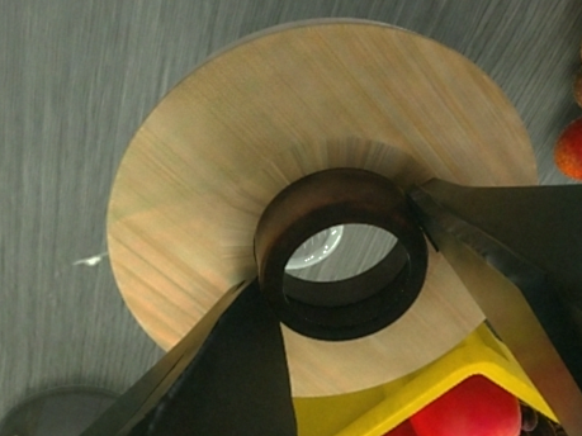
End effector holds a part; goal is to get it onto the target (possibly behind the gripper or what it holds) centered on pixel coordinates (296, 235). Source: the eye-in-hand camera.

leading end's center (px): (331, 218)
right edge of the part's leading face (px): (515, 175)
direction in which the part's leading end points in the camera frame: [-0.15, -0.34, 0.93]
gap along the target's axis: 11.1 mm
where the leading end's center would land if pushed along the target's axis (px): (325, 196)
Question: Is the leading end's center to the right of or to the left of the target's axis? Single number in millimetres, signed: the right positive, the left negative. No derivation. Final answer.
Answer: 12.4
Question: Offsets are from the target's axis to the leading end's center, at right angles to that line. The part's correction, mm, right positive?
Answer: -12.4 mm
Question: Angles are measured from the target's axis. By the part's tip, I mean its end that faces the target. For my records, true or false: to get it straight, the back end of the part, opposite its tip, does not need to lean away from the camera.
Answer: False
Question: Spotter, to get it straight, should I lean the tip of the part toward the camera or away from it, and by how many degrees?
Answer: Toward the camera, 8°
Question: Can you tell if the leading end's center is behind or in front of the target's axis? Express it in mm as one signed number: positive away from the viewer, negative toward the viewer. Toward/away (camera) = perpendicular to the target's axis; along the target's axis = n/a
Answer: -13.3
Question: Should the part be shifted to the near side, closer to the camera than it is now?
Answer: No
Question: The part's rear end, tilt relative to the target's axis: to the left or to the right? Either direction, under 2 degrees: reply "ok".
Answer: ok
